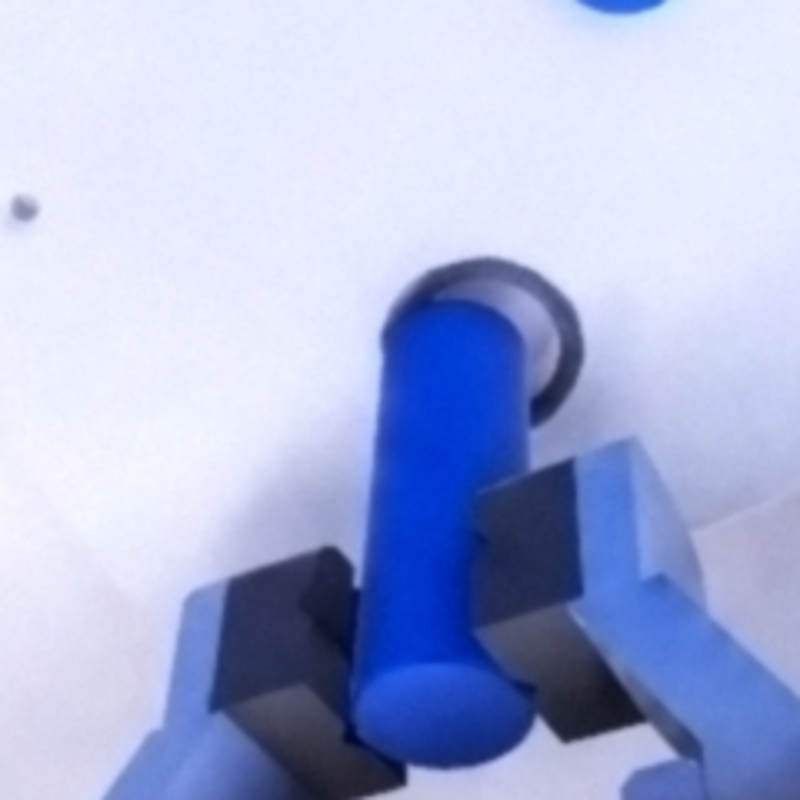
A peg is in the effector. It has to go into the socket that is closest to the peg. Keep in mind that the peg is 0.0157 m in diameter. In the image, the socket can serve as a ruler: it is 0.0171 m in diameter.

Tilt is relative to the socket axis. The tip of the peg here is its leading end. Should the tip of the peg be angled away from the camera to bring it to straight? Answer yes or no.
yes
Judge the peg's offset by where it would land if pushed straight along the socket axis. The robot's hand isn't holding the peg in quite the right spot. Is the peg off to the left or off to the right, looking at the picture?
It's off to the left.
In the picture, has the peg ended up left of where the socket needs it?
Yes
